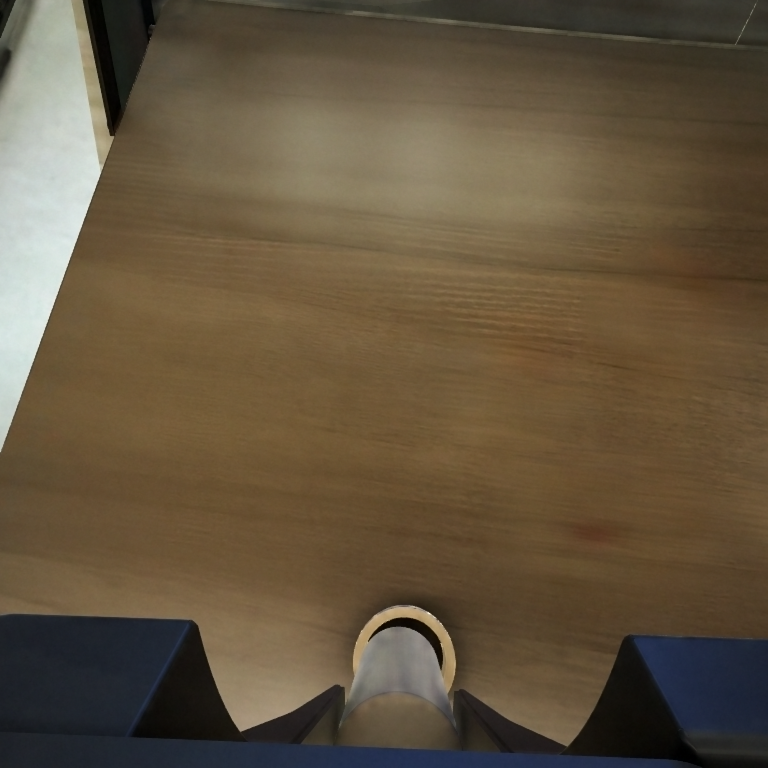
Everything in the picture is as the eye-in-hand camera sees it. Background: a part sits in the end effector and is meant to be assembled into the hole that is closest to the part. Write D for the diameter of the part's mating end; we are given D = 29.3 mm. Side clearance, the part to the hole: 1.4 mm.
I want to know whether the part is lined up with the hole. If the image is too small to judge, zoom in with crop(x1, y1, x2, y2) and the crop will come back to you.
crop(250, 538, 480, 768)
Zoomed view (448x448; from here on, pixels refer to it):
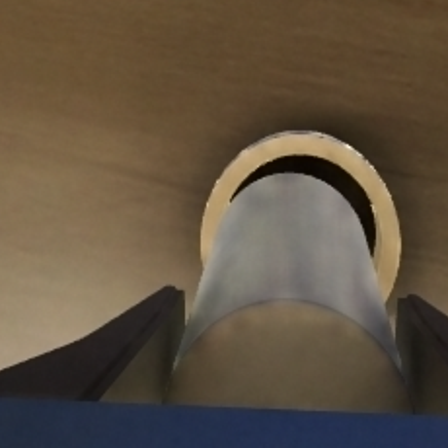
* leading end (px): (290, 254)
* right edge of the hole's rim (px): (381, 241)
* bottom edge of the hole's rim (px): (301, 332)
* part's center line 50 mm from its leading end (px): (290, 338)
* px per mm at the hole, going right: 4.9
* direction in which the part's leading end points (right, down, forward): [0.03, 0.25, 0.97]
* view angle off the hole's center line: 8°
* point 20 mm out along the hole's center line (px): (301, 257)
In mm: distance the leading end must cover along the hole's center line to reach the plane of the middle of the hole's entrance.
Can't tell exactly when looking along the axis: roughly 0 to 24 mm. A side view would help.
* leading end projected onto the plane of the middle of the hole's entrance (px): (290, 243)
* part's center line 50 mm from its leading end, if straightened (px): (290, 310)
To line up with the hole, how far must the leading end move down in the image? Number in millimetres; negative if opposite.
0
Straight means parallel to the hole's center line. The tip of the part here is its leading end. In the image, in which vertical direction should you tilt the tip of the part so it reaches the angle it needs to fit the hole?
Down
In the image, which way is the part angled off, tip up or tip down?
Tip up
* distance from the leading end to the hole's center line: 2 mm
